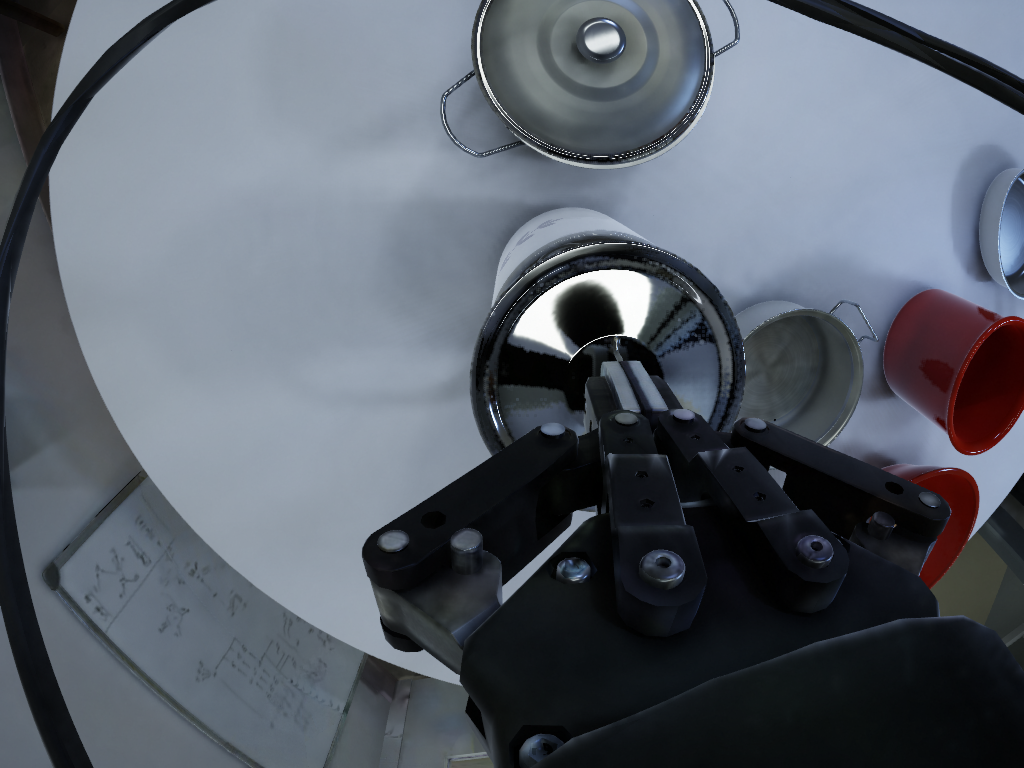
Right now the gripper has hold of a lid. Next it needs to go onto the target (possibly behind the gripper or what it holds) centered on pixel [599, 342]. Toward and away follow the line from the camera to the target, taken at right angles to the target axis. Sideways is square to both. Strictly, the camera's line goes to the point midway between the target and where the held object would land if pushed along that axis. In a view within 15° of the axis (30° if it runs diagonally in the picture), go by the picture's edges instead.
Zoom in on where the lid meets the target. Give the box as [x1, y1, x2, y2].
[350, 160, 820, 630]
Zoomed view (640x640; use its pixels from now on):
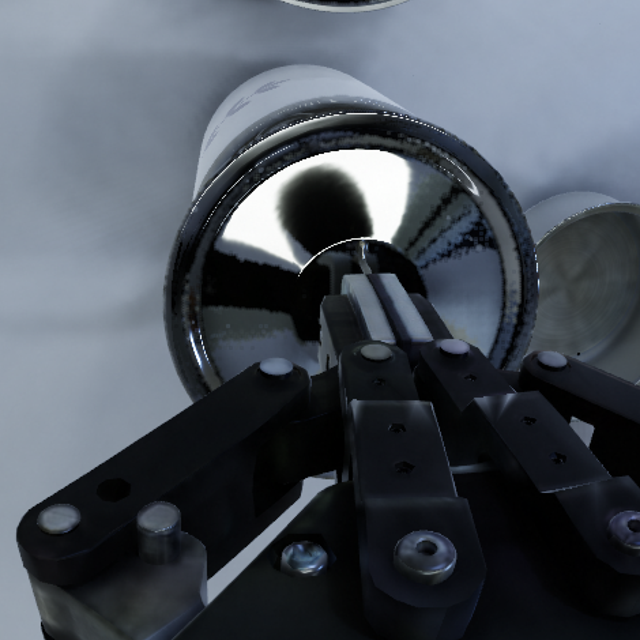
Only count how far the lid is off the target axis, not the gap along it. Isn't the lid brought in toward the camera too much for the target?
No
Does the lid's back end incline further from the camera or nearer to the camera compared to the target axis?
nearer
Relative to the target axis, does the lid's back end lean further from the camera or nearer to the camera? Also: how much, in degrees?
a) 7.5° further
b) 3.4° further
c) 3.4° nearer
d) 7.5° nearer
d
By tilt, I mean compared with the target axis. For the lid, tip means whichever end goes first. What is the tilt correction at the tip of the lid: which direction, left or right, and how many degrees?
Right, 3.7°
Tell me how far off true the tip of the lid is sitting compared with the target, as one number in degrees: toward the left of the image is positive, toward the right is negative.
3.7°
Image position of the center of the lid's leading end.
x=357, y=305
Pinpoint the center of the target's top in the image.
x=339, y=248
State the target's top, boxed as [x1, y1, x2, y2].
[187, 96, 483, 379]
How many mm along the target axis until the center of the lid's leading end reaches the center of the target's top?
11.7 mm
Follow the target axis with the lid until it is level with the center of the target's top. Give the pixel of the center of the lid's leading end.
x=350, y=287
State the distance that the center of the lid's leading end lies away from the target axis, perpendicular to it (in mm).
12.0 mm
